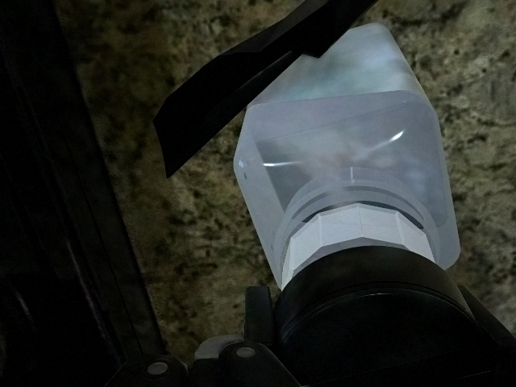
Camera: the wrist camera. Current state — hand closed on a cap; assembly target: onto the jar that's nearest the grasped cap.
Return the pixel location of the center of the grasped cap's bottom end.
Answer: [366, 328]

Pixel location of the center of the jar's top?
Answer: [361, 299]

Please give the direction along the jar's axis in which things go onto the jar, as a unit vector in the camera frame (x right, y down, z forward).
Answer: [0.08, -0.50, 0.86]

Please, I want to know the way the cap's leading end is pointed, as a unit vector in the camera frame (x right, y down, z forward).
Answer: [0.02, -0.42, 0.91]

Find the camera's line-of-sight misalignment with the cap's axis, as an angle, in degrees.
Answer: 40

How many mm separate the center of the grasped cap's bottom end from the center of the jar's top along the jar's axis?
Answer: 12 mm

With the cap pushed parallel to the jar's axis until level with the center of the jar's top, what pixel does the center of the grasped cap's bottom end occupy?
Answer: [362, 298]

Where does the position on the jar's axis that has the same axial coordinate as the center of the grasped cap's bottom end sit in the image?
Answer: [365, 329]

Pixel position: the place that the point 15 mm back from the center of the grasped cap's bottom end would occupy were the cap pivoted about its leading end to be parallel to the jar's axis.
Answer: [372, 371]

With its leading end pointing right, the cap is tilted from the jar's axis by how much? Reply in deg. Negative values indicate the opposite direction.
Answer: -4

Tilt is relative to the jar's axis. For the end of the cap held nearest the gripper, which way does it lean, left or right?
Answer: right

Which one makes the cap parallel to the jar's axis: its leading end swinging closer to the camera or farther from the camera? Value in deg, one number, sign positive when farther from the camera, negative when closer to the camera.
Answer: -4

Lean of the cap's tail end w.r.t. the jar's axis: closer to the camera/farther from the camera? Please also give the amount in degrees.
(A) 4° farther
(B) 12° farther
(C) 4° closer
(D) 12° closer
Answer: C

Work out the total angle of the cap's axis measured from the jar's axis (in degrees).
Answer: 6
